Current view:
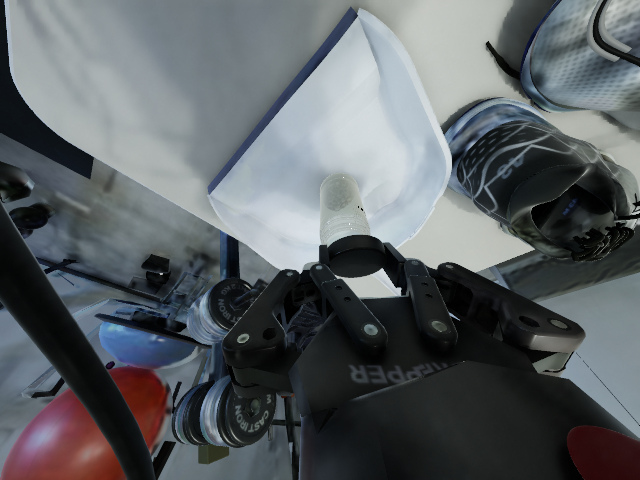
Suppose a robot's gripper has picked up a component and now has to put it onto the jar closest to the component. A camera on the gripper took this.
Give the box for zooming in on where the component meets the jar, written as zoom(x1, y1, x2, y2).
zoom(300, 180, 420, 300)
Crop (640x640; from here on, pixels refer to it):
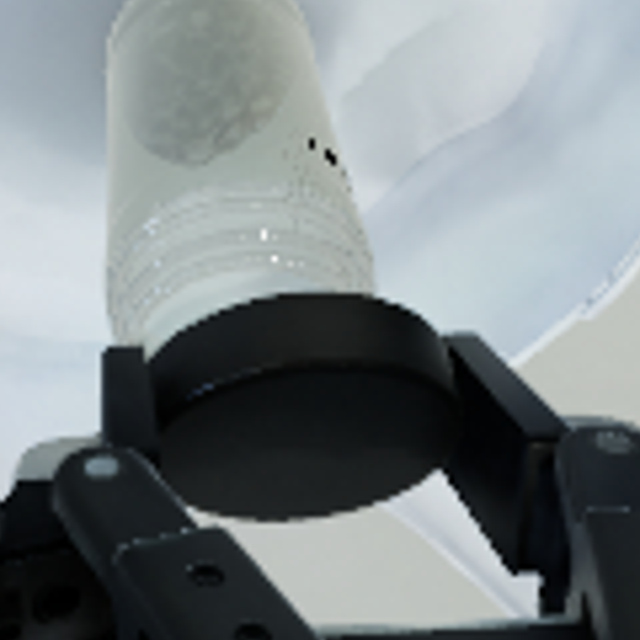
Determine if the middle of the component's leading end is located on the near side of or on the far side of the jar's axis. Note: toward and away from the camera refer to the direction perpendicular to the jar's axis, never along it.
far side
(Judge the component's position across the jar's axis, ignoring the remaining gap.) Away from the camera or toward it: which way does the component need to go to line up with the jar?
toward
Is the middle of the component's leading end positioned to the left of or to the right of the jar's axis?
right
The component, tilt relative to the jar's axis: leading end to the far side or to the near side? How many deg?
near side, 10 degrees
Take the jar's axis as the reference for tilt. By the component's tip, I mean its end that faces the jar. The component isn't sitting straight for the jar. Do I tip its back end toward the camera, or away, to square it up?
Toward
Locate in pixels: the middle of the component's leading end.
[290, 384]
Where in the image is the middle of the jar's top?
[247, 356]
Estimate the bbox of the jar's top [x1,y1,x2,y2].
[118, 257, 378, 440]
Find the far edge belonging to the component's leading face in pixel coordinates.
[299, 457]
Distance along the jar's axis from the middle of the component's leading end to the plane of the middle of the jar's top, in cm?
0.6 cm
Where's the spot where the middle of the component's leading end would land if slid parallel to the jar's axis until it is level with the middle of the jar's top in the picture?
[285, 360]
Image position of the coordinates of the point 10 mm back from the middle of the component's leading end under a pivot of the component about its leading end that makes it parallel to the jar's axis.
[298, 431]
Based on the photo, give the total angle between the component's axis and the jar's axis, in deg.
10 degrees
